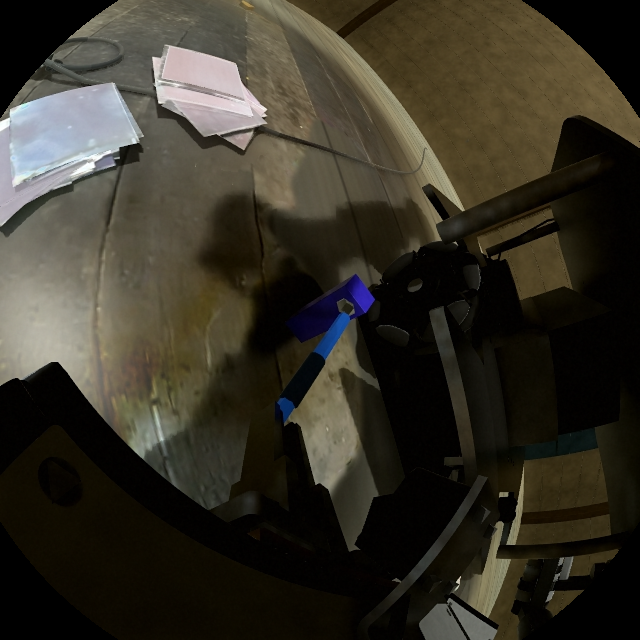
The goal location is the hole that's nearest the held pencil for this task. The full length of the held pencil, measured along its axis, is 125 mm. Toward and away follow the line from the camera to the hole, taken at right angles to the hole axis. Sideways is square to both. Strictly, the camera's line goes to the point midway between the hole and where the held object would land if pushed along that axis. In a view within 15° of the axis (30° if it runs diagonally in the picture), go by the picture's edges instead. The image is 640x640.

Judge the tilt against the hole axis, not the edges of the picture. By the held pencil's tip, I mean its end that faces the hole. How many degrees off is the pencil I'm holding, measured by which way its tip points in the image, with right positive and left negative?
-4°
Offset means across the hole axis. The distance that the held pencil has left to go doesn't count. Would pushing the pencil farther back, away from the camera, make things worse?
Yes
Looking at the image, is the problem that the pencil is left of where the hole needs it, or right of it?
It's right of it.
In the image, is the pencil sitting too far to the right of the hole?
Yes
